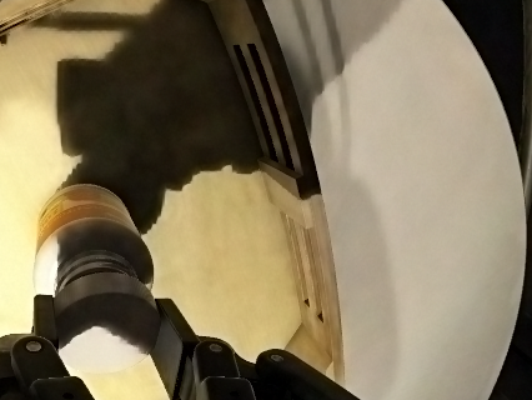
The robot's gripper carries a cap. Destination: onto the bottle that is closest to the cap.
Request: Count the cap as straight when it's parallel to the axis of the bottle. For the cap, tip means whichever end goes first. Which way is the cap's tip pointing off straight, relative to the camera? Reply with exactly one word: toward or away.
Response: toward
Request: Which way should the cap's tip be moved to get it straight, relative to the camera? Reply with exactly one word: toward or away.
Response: away
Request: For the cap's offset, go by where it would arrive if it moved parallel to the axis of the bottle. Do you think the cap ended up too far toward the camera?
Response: Yes
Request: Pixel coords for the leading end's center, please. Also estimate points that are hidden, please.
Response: (102, 316)
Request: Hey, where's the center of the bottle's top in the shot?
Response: (99, 306)
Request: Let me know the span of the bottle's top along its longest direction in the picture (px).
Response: 85
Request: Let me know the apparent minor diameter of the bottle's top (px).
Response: 74
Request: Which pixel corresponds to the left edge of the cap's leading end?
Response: (49, 326)
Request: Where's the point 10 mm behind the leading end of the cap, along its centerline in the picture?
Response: (105, 334)
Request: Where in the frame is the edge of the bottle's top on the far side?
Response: (106, 341)
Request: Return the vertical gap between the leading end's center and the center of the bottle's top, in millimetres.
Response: 17.3
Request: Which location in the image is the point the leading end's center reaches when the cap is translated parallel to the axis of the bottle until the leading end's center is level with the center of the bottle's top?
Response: (98, 295)
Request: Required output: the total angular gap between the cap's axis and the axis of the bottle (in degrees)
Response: 11
